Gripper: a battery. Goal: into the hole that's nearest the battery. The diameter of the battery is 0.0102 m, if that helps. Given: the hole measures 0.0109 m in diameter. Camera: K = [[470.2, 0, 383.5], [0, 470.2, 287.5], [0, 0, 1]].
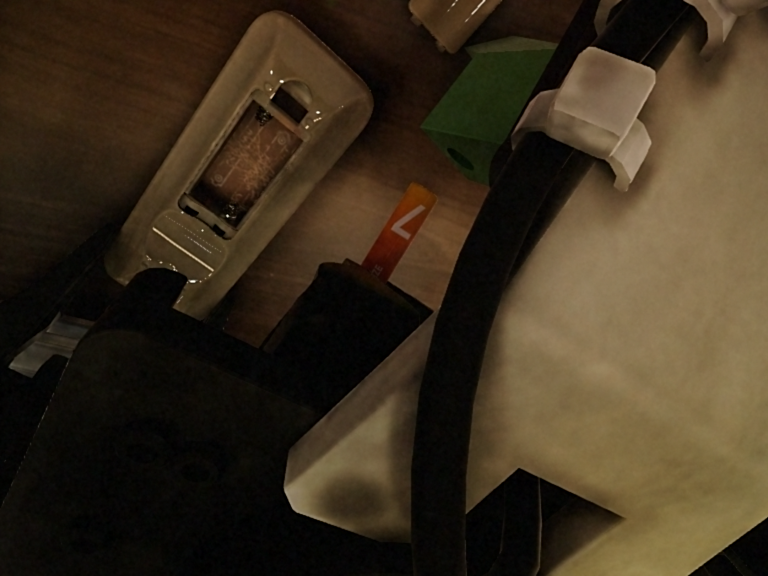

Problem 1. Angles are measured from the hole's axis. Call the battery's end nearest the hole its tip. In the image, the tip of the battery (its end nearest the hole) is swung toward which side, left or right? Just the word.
left

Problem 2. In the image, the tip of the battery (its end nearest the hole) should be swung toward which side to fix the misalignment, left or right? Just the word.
right

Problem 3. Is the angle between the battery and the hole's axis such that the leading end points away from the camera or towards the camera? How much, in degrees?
towards, 4 deg

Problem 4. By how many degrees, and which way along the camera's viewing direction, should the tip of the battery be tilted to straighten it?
4° away from the camera

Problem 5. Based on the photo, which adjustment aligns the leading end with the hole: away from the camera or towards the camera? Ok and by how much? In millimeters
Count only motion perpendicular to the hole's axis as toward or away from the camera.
away, 1.7 mm

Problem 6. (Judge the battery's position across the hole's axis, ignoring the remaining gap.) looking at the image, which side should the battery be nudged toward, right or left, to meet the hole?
right

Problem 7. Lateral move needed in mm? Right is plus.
2.6 mm
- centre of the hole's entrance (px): (460, 159)
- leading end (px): (425, 190)
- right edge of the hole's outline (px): (473, 170)
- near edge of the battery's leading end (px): (426, 188)
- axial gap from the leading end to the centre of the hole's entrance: 14.9 mm
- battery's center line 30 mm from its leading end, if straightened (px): (367, 263)
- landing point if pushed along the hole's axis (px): (454, 152)
